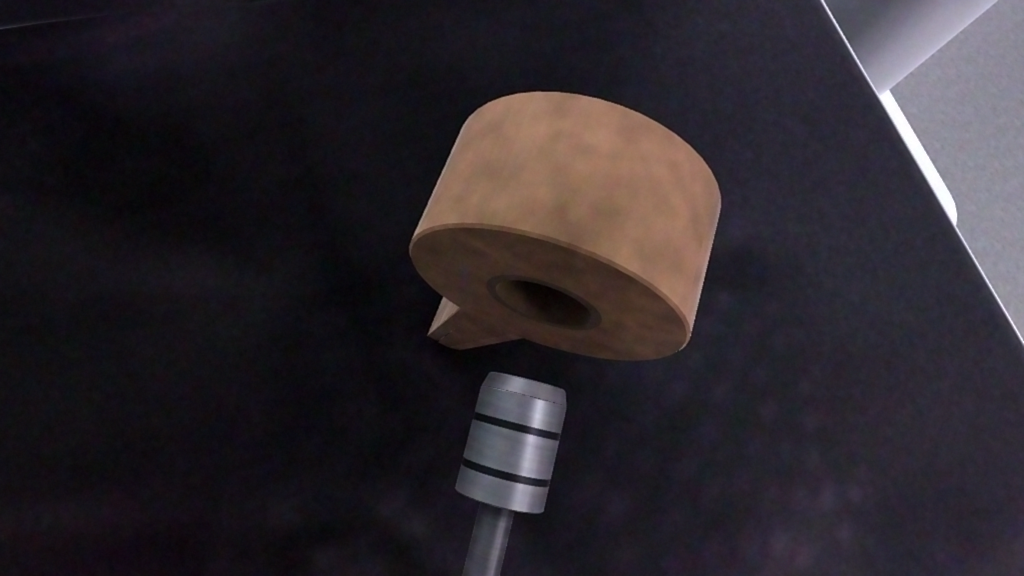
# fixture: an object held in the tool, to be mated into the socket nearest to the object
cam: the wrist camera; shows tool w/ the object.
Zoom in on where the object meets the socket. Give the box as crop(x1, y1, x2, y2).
crop(300, 136, 740, 576)
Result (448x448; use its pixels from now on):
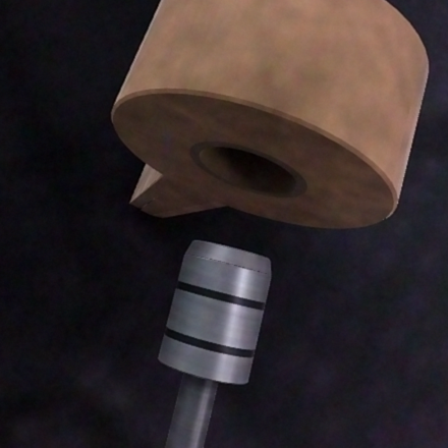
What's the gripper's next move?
Swing the object's back end 5 degrees to the left and 9 degrees nearer to the camera, pivoting on its leading end. Shift the object 2 mm to the left and 5 mm nearer to the camera. Then slide it straight in.
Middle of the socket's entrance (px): [247, 171]
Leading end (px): [231, 249]
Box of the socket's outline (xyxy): [199, 146, 296, 193]
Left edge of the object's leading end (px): [191, 239]
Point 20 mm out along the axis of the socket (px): [215, 264]
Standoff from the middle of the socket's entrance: 15 mm
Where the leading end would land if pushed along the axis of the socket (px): [254, 182]
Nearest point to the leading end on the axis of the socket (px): [223, 241]
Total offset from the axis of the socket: 6 mm
